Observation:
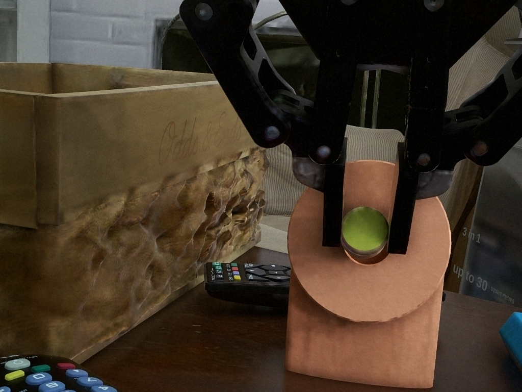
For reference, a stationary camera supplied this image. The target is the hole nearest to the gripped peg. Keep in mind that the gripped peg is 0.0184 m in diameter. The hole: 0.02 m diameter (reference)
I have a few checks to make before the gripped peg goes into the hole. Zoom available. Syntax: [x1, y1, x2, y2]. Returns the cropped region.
[320, 170, 440, 290]
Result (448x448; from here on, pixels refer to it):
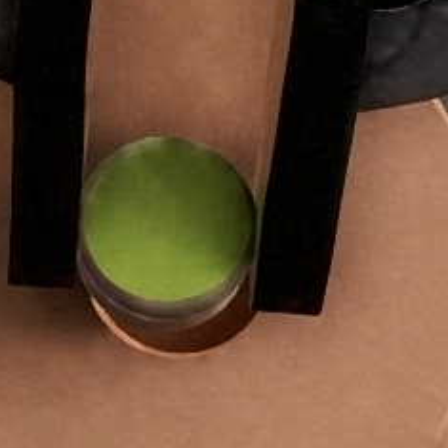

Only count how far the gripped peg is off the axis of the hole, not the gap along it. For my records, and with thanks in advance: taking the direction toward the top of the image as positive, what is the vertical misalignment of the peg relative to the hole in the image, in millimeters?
+2.0 mm

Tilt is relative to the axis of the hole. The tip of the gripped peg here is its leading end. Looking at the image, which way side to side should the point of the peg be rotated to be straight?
Right

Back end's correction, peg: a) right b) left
b

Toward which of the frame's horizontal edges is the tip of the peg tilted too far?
Toward the bottom edge

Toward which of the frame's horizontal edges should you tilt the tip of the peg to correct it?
Toward the top edge
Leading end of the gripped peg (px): (161, 246)
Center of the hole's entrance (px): (177, 264)
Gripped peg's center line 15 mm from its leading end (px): (165, 230)
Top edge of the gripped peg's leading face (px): (160, 161)
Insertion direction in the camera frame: [0.16, 0.04, 0.99]
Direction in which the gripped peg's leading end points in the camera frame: [0.10, 0.16, 0.98]
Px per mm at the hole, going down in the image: 9.3
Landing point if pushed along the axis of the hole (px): (162, 246)
